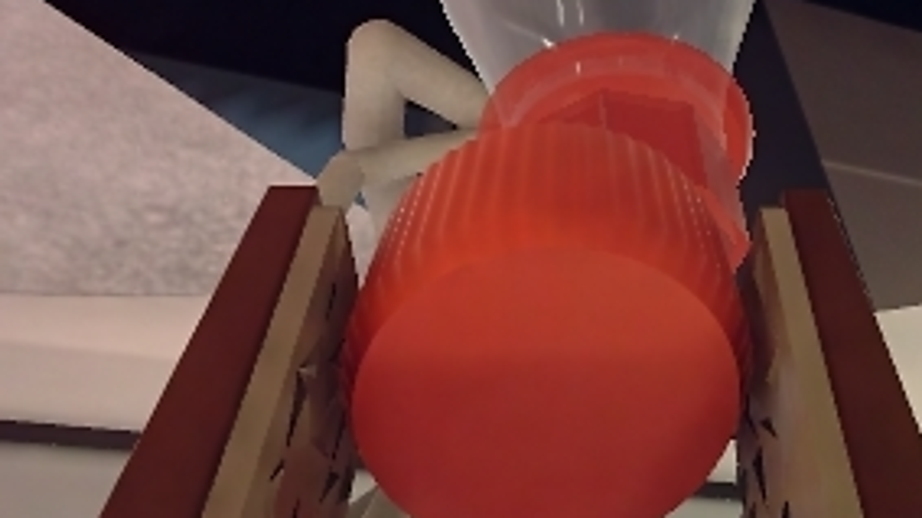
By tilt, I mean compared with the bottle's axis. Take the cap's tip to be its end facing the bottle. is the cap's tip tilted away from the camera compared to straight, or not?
yes

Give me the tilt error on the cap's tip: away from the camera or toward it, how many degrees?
Away from the camera, 16.8°

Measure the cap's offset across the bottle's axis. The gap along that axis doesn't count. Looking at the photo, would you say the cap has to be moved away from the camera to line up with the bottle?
Yes

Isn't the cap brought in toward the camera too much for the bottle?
Yes

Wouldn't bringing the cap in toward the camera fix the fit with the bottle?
No

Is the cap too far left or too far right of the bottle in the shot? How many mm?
Left, 7 mm

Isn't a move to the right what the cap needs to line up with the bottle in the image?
Yes

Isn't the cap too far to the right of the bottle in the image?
No
